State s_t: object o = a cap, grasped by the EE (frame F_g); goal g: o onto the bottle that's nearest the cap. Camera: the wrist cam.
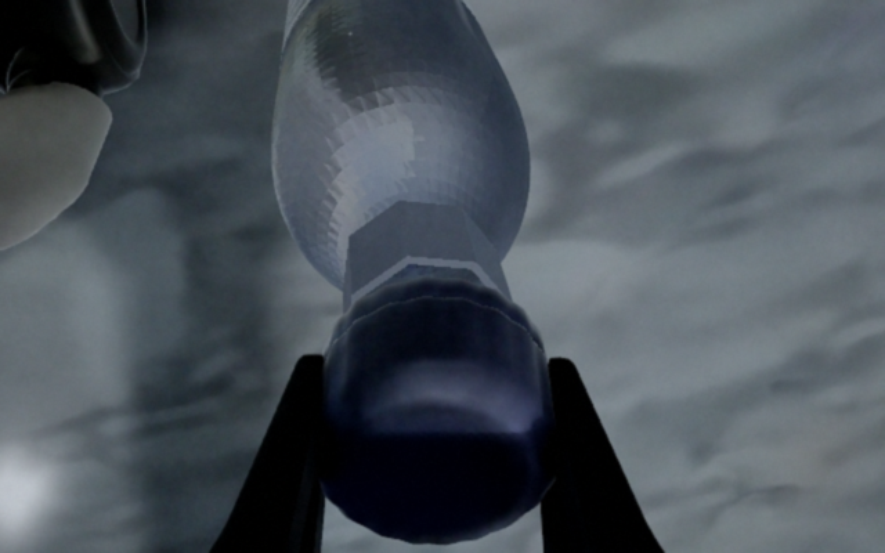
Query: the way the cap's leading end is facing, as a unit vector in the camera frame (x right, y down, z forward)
[-0.02, -0.58, 0.81]
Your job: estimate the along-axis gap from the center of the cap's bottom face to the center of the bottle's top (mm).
13 mm
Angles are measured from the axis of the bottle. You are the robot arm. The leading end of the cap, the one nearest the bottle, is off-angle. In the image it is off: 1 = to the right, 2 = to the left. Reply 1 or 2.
1
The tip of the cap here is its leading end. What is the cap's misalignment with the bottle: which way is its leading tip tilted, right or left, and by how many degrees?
Right, 5 degrees
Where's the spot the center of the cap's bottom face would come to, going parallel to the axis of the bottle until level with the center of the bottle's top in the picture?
[427, 315]
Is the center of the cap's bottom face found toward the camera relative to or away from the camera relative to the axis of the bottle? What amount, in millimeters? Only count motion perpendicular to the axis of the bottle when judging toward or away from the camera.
toward, 3 mm
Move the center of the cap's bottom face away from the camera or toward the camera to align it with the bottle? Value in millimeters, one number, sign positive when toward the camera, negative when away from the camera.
-3
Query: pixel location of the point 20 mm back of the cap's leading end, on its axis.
[436, 452]
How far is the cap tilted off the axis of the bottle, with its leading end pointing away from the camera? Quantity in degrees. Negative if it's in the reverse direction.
-5
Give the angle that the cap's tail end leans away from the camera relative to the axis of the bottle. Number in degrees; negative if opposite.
+5
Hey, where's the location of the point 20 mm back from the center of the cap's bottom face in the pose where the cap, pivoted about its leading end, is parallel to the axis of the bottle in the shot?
[448, 442]
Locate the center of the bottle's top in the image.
[429, 329]
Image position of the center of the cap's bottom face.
[434, 358]
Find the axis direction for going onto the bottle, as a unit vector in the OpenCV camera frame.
[-0.10, -0.50, 0.86]
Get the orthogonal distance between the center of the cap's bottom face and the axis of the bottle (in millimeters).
3 mm
